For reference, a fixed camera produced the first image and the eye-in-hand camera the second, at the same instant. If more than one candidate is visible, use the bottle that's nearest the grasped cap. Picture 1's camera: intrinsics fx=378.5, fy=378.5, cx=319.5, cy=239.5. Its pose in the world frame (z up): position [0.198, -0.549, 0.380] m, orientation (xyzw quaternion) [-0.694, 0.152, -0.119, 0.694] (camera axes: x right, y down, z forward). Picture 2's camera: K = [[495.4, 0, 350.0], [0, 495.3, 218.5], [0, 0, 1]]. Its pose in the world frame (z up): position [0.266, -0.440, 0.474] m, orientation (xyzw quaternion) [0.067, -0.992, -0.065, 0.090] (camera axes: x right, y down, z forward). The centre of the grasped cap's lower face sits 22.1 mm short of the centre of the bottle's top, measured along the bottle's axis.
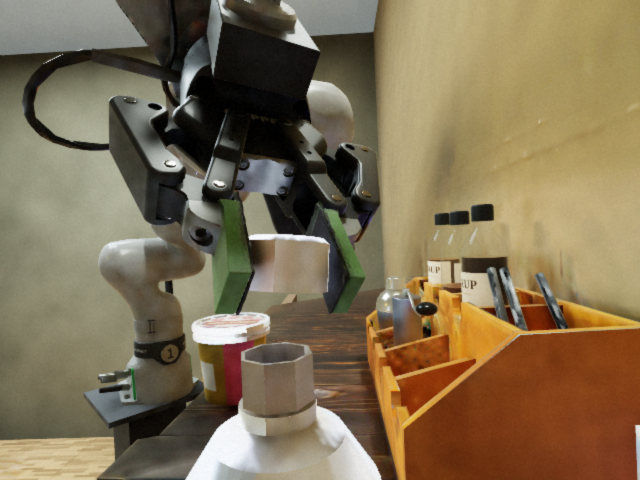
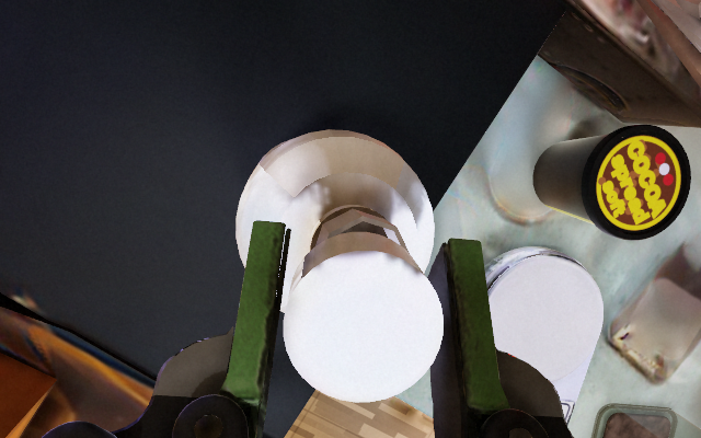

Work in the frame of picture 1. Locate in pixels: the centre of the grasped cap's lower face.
[285, 290]
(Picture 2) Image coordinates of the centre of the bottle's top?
[365, 264]
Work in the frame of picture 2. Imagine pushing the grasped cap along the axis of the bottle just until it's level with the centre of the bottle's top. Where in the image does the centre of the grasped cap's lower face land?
[343, 275]
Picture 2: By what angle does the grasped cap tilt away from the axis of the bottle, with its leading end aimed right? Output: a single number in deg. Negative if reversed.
7
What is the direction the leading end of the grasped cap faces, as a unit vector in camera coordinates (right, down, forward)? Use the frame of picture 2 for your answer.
[-0.05, -0.18, 0.98]
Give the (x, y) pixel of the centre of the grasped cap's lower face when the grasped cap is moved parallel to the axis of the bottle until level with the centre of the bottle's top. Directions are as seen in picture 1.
[287, 347]
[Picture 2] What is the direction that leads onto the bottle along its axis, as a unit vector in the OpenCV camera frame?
[-0.17, -0.14, 0.98]
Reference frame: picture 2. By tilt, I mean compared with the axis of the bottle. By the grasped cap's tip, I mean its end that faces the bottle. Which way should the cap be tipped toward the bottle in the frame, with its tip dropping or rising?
dropping
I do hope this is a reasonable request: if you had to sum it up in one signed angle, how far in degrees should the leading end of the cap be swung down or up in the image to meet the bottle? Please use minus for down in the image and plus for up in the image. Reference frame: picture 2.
-2°
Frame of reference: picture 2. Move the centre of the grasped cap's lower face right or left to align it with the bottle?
right
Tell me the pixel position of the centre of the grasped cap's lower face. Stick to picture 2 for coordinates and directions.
[357, 298]
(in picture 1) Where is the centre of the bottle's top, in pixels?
[276, 352]
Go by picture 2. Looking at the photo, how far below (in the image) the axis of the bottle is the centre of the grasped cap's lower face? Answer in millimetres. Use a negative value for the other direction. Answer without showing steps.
3.1
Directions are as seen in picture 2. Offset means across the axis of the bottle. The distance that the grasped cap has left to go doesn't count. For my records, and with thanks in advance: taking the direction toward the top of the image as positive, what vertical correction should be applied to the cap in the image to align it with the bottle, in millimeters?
+3.1 mm
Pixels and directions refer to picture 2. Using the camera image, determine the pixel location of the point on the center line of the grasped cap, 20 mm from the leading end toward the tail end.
[364, 331]
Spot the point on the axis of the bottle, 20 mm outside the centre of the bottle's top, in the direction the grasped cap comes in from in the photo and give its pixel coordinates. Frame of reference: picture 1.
[273, 298]
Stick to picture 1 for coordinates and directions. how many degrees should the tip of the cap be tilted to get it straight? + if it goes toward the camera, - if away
-5°
